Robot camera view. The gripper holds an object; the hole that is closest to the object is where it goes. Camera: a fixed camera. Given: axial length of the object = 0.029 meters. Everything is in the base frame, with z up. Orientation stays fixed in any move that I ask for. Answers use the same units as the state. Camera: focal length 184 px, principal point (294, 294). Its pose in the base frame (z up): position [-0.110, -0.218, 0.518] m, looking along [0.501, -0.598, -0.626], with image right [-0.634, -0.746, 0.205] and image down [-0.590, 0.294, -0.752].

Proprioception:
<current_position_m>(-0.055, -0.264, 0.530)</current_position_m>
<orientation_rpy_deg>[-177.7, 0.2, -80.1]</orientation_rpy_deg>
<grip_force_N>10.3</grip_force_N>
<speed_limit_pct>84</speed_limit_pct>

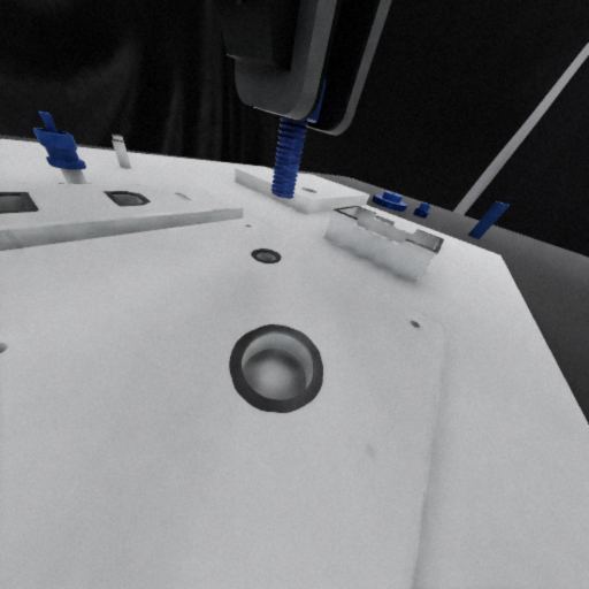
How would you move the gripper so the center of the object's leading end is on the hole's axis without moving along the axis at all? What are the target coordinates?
(-0.053, -0.262, 0.530)
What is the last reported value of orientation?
[-177.7, 0.2, -80.1]
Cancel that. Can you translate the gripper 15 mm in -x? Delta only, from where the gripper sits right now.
(-0.015, 0.000, 0.000)
